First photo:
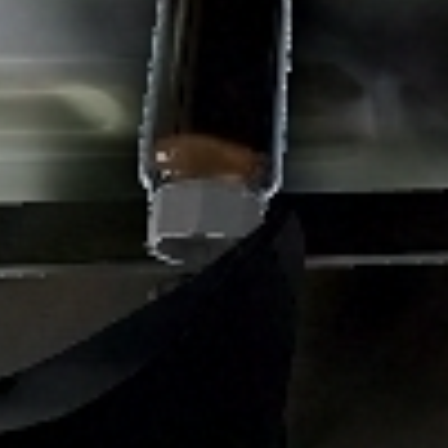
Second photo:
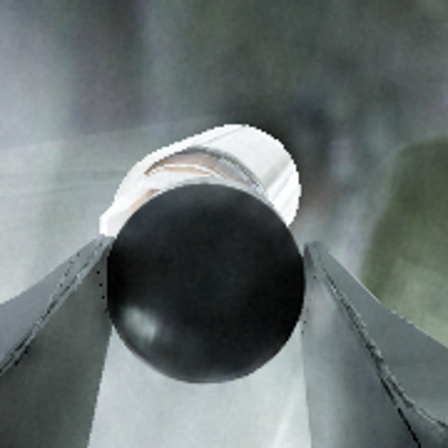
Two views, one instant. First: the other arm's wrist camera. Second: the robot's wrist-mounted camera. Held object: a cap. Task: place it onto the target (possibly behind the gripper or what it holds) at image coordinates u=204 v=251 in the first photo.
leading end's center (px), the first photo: (216, 281)
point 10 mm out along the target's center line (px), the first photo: (201, 285)
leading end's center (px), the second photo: (207, 267)
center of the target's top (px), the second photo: (165, 249)
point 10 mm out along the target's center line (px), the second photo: (152, 261)
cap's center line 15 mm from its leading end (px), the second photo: (205, 281)
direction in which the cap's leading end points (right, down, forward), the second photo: [0.01, 0.02, 1.00]
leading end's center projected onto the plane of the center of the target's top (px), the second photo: (213, 260)
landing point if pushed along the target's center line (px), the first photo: (218, 262)

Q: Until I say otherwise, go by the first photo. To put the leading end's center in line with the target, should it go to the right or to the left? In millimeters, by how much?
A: left, 4 mm

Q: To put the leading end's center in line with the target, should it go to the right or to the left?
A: left

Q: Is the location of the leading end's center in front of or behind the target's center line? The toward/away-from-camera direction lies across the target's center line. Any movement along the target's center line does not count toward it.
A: behind

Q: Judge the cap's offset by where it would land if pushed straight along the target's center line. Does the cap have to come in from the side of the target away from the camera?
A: Yes

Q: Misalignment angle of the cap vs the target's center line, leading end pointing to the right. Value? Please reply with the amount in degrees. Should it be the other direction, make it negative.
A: -9.7

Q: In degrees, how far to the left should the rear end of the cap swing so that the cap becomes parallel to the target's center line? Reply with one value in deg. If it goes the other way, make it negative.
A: +9.7

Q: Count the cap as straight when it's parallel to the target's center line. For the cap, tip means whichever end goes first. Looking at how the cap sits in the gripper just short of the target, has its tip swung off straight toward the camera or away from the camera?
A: Its tip has swung 5.5° toward the camera.

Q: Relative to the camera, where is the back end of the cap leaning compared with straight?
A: Away from the camera
